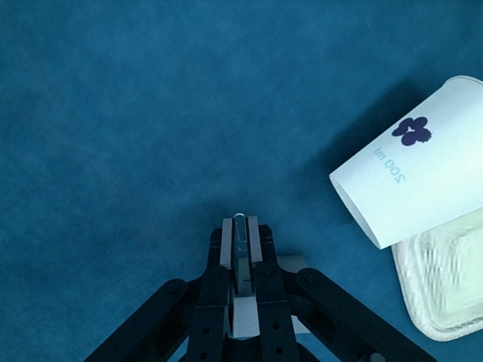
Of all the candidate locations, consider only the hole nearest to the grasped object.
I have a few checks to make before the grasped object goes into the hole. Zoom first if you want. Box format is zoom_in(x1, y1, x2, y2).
zoom_in(180, 190, 310, 320)
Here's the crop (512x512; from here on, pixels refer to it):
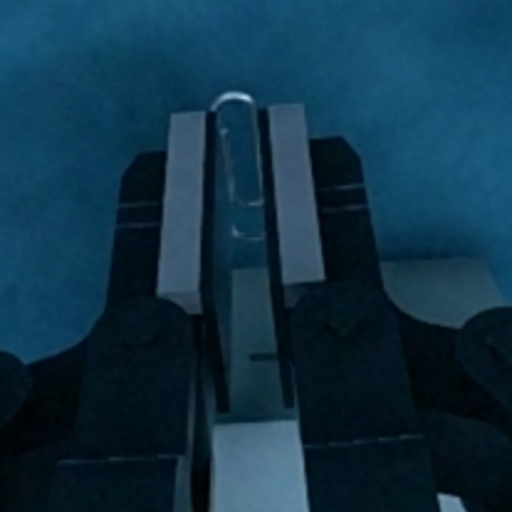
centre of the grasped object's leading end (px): [253, 239]
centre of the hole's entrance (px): [276, 356]
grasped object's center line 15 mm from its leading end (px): [244, 165]
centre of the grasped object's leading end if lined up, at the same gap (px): [275, 238]
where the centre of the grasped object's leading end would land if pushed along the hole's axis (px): [255, 357]
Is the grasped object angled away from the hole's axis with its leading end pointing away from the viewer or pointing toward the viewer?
away
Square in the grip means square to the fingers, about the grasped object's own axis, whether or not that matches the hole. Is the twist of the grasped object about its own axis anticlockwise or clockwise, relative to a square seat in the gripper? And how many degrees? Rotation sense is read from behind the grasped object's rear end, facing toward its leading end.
0°
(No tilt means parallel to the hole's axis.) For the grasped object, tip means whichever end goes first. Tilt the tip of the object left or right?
Left
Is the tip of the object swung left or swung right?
It's swung right.
